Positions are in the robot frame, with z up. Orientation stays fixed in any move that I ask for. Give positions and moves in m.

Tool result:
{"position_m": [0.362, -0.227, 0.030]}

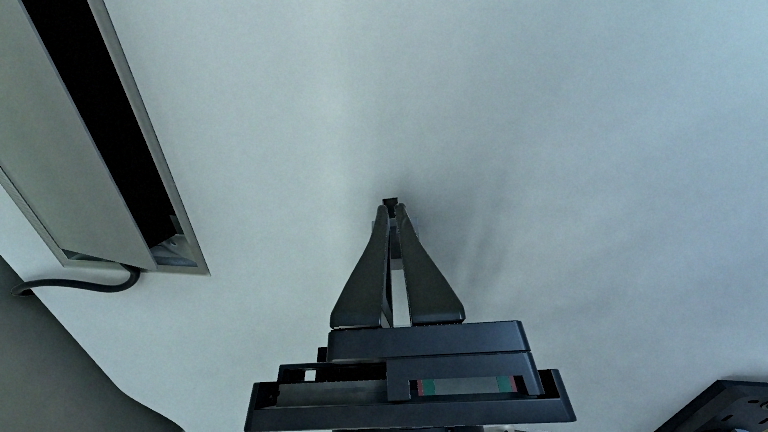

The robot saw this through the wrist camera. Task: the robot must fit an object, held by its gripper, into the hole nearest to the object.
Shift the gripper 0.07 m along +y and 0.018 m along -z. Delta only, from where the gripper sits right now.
[0.000, 0.070, -0.018]
